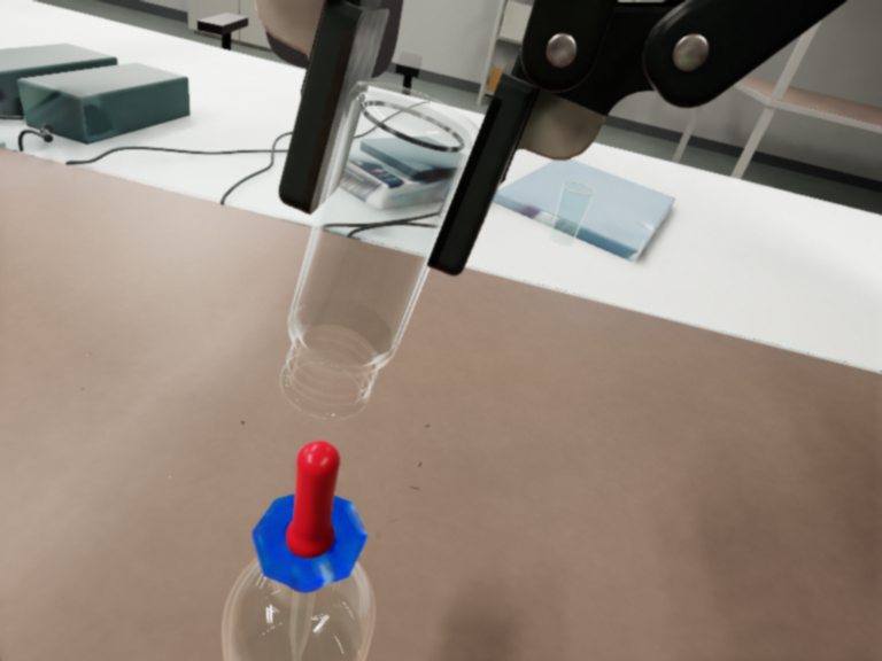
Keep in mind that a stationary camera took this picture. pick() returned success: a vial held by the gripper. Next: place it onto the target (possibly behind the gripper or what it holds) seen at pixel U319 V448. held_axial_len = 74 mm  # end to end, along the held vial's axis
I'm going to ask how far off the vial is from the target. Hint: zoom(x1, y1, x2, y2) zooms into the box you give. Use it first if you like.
zoom(210, 310, 490, 590)
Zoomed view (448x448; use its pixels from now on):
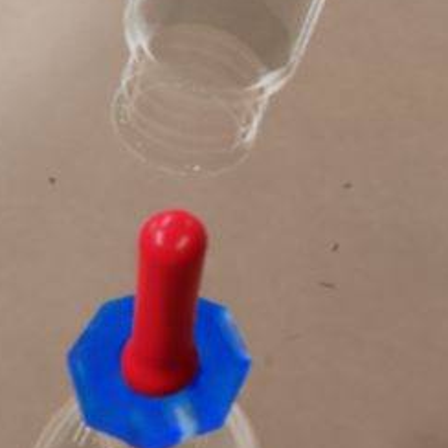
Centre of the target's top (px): (175, 222)
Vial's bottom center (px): (183, 125)
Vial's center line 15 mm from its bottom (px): (207, 54)
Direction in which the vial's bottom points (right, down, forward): [-0.35, 0.78, 0.52]
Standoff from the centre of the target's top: 27.6 mm
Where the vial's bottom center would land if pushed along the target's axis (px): (170, 241)
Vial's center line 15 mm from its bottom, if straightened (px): (191, 51)

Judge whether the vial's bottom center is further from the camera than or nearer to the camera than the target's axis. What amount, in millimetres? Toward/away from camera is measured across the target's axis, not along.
4.7 mm nearer

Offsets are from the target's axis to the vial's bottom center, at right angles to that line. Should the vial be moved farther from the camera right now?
Yes

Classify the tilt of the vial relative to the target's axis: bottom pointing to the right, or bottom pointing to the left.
Left
